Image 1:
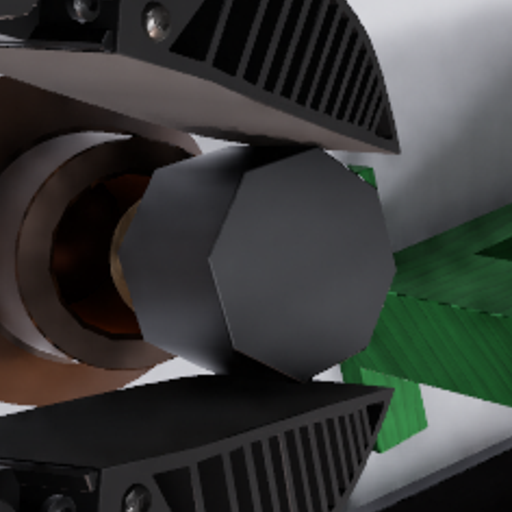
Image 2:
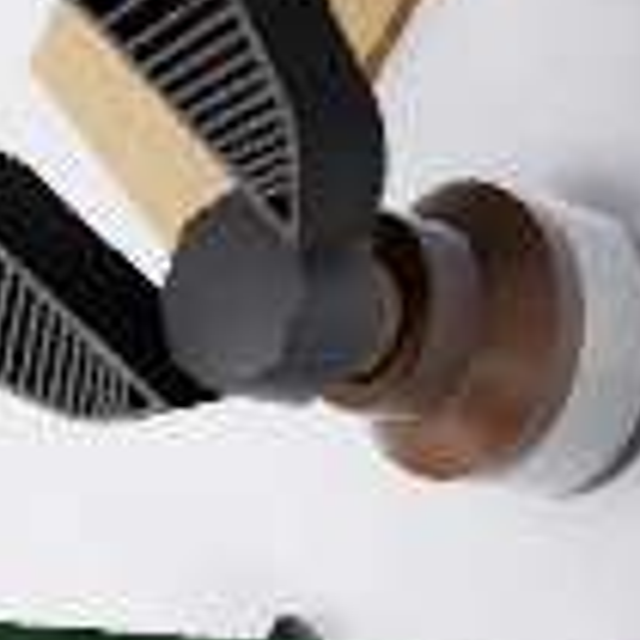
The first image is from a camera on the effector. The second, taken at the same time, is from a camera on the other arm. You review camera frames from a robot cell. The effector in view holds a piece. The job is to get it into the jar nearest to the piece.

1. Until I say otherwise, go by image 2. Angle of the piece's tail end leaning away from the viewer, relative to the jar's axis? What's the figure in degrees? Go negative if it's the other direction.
-7

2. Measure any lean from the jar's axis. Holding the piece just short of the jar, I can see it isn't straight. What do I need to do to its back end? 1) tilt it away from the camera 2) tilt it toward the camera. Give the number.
1

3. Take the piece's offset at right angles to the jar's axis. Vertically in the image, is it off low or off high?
Low

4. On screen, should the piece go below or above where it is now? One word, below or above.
above

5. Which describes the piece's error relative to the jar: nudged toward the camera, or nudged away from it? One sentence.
It's nudged toward the camera.
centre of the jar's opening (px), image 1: (138, 255)
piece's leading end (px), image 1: (170, 256)
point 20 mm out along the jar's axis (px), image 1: (219, 273)
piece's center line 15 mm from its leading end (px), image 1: (240, 260)
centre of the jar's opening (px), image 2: (360, 309)
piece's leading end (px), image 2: (356, 318)
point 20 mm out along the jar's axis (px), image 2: (264, 290)
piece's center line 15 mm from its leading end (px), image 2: (292, 303)
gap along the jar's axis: 2.8 mm
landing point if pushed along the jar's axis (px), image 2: (369, 321)
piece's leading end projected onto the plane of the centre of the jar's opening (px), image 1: (159, 254)

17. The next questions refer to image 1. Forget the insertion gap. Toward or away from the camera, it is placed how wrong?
Too far away from the camera

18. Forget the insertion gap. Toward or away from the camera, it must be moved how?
Toward the camera
